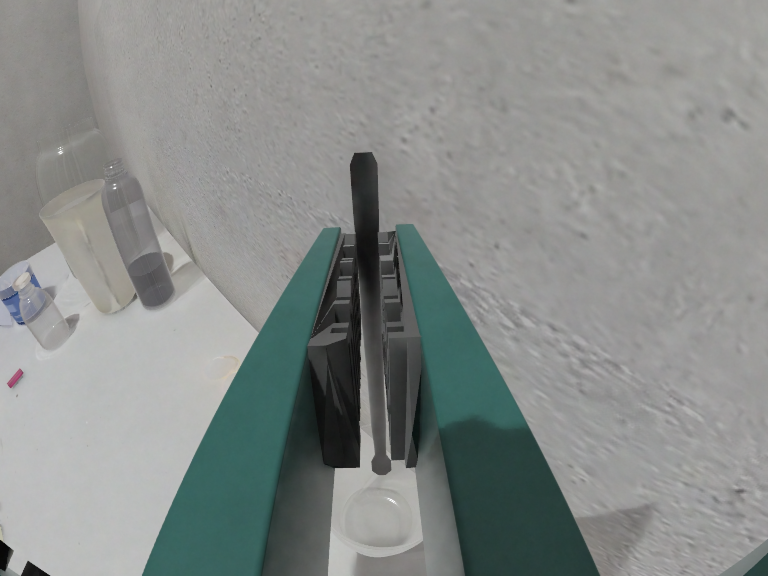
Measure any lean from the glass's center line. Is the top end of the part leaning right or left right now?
Left
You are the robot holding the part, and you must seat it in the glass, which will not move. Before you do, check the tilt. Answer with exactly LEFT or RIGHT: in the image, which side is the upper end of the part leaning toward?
LEFT
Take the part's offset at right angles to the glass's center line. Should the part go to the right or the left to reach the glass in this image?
The right
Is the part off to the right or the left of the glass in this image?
The left
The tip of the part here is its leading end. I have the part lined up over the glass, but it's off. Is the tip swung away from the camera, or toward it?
Toward the camera.
